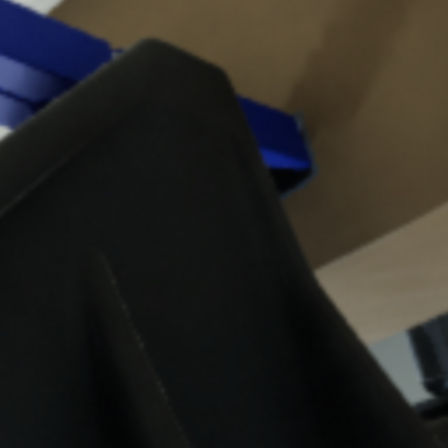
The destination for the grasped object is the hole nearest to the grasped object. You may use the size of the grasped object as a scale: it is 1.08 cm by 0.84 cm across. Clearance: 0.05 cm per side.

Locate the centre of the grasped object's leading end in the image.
(274, 162)
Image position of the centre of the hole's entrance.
(272, 164)
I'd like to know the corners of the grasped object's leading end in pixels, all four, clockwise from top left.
(238, 161), (295, 115), (315, 163), (253, 208)
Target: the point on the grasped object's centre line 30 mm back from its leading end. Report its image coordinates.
(84, 94)
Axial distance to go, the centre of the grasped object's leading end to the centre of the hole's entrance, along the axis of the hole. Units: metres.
0.0019 m
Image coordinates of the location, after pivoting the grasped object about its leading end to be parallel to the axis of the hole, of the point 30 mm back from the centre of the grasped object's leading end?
(82, 98)
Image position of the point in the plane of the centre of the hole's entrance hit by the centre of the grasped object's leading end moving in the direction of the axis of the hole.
(284, 165)
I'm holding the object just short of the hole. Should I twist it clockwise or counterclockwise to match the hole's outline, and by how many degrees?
Clockwise, 7.0 degrees.
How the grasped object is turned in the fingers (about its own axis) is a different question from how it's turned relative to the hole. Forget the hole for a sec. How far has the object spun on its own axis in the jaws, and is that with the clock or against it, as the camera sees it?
5.6 degrees against the clock
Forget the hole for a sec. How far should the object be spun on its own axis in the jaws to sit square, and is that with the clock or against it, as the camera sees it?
5.6 degrees with the clock
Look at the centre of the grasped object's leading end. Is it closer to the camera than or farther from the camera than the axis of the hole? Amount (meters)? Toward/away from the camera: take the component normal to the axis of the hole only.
Closer, 0.0022 m
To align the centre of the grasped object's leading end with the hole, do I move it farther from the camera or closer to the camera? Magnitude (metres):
Farther, 0.0022 m
